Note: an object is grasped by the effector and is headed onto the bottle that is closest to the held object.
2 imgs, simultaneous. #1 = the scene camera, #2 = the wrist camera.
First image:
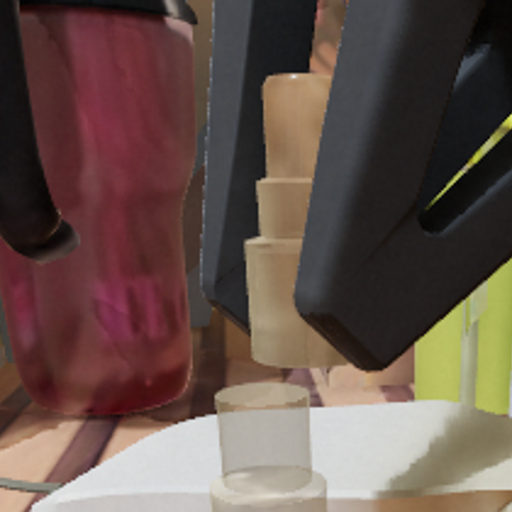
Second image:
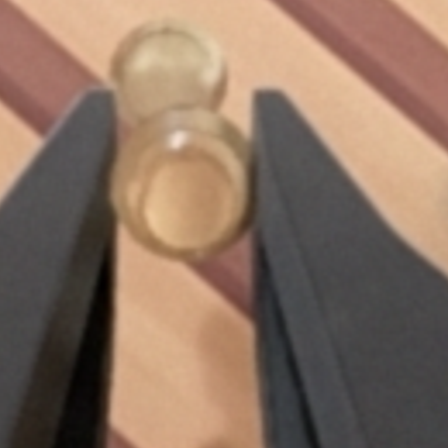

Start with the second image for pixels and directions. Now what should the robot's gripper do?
Shift the object 2.2 mm left and 9.6 mm toward the top of the picture. Then guide it straight on.
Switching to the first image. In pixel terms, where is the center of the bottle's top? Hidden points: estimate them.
(262, 393)
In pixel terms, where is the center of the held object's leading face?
(310, 356)
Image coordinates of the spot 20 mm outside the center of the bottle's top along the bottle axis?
(249, 199)
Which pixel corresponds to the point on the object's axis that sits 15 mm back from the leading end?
(305, 221)
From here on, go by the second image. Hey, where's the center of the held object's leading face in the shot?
(185, 171)
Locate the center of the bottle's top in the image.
(166, 78)
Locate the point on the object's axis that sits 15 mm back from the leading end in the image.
(186, 186)
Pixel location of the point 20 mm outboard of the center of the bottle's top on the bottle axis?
(159, 76)
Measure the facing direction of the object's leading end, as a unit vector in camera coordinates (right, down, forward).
[-0.03, 0.11, 0.99]
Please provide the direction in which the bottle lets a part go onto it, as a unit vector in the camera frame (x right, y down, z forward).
[-0.01, 0.12, 0.99]
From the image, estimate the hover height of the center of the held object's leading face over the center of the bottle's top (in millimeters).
2.3
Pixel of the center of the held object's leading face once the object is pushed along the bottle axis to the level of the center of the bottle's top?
(186, 170)
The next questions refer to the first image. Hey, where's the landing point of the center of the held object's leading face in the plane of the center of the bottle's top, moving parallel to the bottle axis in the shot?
(311, 375)
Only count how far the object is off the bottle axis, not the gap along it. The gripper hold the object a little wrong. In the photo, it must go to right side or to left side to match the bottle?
Left side
